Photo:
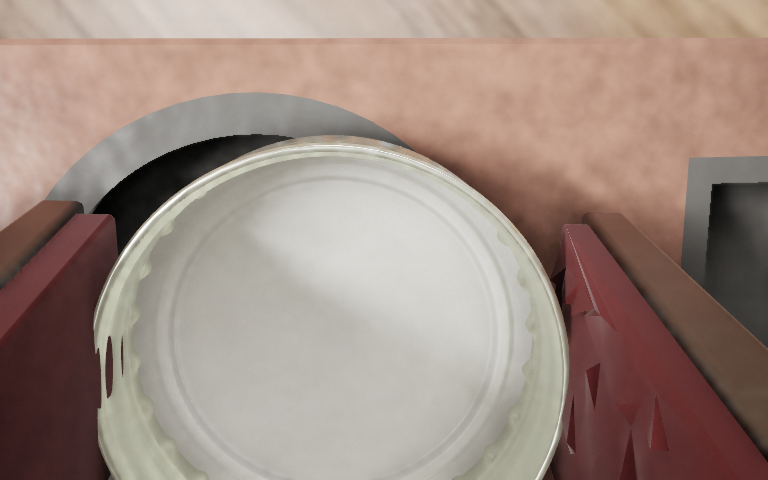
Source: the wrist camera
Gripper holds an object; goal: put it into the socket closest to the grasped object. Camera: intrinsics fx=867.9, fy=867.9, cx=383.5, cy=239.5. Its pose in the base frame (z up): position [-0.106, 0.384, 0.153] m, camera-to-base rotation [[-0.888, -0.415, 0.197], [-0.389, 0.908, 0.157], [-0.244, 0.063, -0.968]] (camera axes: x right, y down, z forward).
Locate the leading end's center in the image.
(334, 334)
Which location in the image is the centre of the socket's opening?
(259, 337)
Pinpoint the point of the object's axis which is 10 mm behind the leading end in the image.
(331, 370)
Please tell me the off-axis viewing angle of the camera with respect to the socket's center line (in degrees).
19.0
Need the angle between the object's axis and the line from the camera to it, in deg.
17.6
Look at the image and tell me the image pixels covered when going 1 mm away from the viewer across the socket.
9.6
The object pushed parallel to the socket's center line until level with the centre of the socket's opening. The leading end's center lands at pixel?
(331, 322)
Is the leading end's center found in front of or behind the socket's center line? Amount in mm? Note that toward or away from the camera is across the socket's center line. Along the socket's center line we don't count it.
0.3 mm in front
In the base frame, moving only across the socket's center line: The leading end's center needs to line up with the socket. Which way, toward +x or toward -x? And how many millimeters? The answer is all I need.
5.5 mm +x
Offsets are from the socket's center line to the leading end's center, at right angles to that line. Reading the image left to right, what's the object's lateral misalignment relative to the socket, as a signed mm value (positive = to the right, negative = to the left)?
+7.2 mm
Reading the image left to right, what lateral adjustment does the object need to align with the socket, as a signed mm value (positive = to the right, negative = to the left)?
-7.2 mm
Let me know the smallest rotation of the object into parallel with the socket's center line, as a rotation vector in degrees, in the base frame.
[1, -7, 0]
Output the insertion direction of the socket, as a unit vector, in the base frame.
[0.41, 0.01, -0.91]
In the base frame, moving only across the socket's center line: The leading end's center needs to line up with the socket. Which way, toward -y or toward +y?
+y
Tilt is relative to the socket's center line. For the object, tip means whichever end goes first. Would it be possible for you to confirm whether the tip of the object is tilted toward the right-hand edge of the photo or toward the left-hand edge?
It is tilted toward the right-hand edge.
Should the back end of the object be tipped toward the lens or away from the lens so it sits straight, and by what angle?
Away from the lens, 2.3°
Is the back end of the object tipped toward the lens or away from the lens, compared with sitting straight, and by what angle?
Toward the lens, 2.3°
